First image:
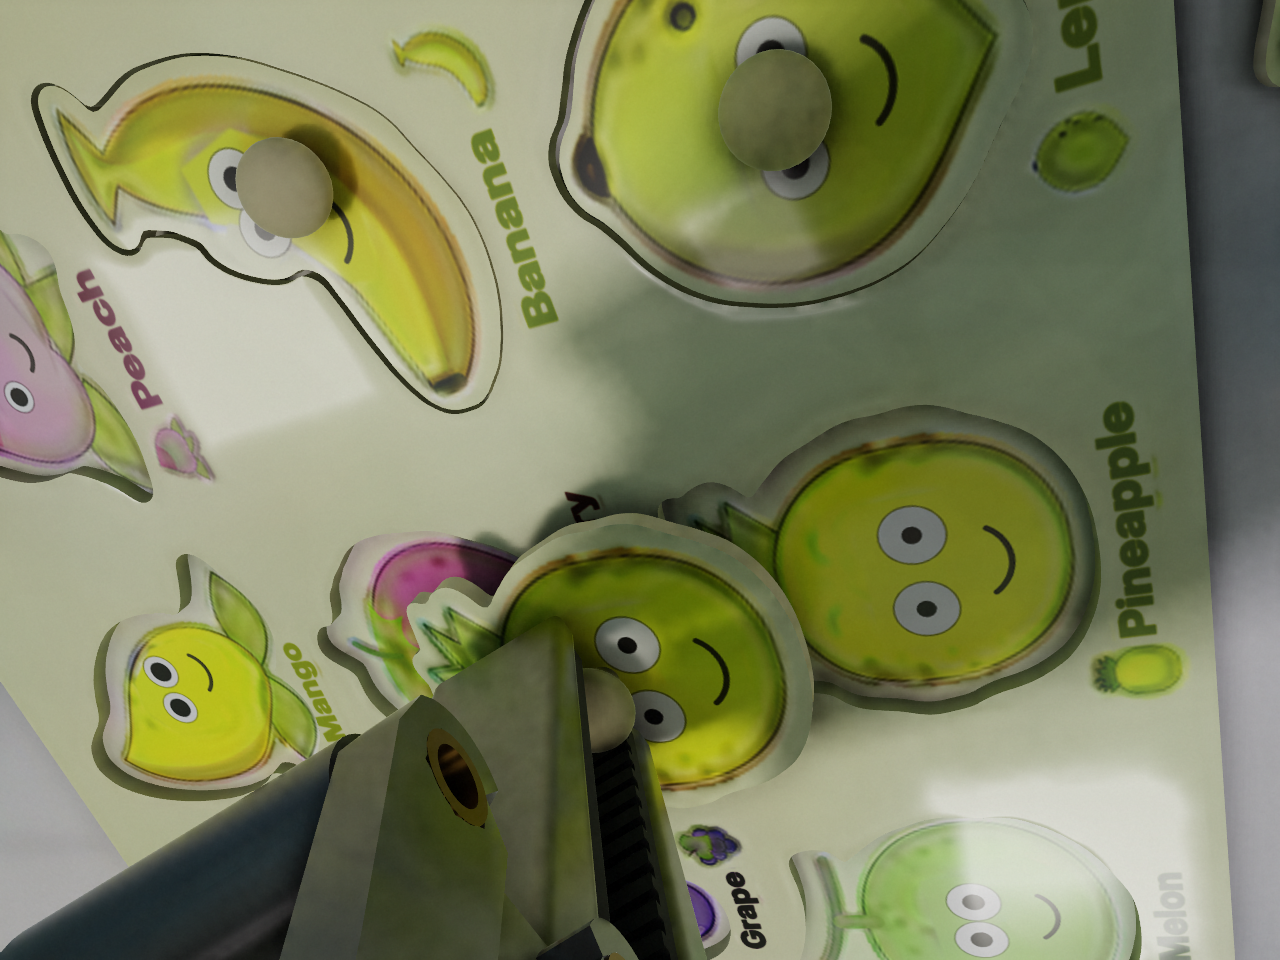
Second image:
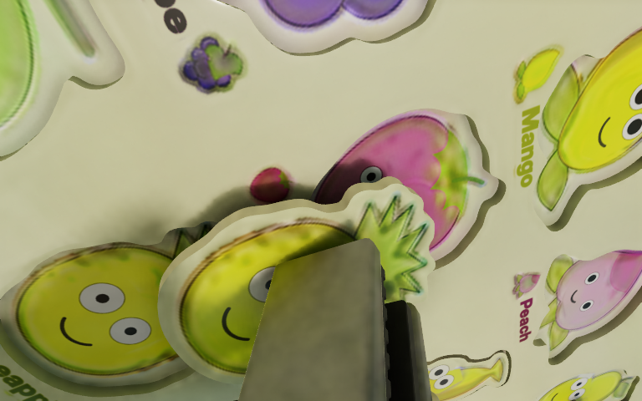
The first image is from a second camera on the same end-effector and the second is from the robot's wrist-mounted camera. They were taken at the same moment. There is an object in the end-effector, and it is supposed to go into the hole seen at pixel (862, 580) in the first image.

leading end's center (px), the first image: (605,671)
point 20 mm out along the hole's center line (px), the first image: (865,661)
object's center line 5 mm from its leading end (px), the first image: (595,692)
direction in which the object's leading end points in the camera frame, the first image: [0.24, -0.42, 0.88]
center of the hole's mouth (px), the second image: (150,318)
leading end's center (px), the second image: (307,283)
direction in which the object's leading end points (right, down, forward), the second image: [-0.28, -0.49, 0.83]
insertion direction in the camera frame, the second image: [-0.25, -0.50, 0.83]
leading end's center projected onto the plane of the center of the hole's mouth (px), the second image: (297,253)
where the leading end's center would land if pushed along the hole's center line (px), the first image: (621,629)
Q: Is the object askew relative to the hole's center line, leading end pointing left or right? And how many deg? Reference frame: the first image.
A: right, 1.7 deg
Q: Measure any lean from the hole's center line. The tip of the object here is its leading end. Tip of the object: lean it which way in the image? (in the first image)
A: Left
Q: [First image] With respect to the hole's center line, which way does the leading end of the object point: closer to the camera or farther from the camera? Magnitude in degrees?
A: closer, 0.5 deg
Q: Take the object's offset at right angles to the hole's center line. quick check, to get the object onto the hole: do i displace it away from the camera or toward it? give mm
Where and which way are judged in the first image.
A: toward the camera, 18.8 mm
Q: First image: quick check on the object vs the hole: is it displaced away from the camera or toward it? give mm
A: away from the camera, 18.8 mm
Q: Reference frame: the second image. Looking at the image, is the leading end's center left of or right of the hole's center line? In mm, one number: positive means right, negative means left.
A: 36.5
